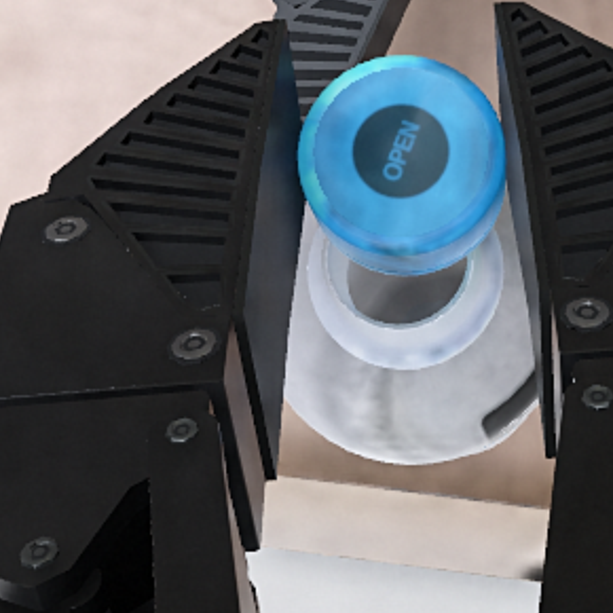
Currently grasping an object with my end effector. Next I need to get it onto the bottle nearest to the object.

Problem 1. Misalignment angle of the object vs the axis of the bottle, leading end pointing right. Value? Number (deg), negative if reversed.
0
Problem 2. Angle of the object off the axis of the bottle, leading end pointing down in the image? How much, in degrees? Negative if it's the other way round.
1
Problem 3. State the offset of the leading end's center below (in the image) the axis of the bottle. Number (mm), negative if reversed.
-11
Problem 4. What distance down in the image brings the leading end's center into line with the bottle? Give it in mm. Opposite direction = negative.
11
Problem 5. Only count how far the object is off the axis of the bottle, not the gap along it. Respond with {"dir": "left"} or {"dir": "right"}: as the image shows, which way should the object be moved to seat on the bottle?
{"dir": "left"}
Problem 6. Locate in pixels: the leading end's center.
(407, 178)
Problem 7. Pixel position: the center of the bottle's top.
(399, 256)
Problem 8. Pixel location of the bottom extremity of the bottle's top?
(398, 336)
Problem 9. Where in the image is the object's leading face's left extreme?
(308, 178)
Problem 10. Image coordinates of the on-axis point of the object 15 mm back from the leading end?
(401, 154)
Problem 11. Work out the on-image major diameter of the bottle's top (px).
158 px
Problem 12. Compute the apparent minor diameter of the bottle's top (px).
154 px
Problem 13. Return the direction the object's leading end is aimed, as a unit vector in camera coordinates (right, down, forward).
[0.01, 0.27, 0.96]
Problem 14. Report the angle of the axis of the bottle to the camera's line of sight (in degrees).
9 degrees
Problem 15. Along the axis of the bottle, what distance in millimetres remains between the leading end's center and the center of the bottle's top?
Unclear from nearly end-on: probably 1 to 23 mm. A look from the side would help.
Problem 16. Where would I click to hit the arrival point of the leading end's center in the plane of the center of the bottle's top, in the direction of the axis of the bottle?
(409, 185)
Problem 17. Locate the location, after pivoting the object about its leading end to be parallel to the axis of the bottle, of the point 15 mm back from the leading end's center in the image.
(401, 156)
